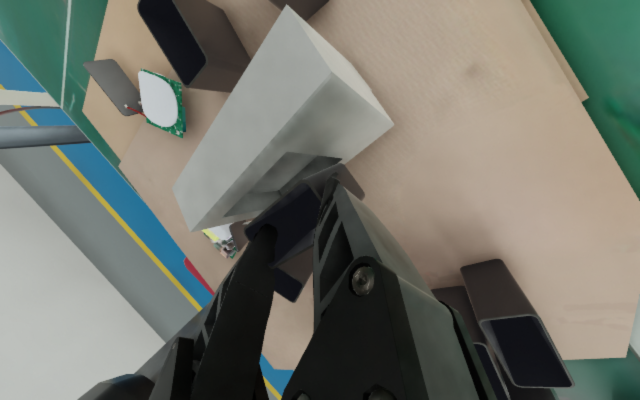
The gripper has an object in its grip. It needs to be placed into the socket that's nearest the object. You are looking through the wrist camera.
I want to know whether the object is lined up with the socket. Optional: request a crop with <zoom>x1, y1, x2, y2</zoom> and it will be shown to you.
<zoom>160, 140, 420, 400</zoom>
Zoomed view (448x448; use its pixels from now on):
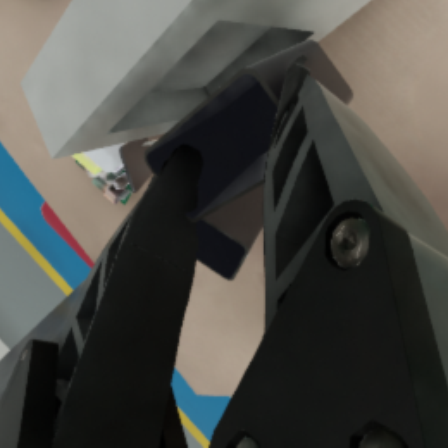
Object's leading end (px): [231, 91]
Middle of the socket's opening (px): [217, 79]
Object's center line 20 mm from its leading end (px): [264, 137]
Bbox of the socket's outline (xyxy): [105, 19, 315, 134]

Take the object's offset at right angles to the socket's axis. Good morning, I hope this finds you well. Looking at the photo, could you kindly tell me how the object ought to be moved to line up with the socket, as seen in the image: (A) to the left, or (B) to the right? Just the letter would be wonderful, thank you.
A

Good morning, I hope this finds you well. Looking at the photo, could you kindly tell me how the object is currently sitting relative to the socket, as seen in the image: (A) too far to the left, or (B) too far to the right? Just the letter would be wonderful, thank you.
B

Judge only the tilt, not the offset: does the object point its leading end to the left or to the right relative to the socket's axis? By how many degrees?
Left, 7°

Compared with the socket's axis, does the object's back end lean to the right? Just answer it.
Yes

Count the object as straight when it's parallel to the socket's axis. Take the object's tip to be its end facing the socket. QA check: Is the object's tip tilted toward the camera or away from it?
The tip is tilted 11° toward the camera.
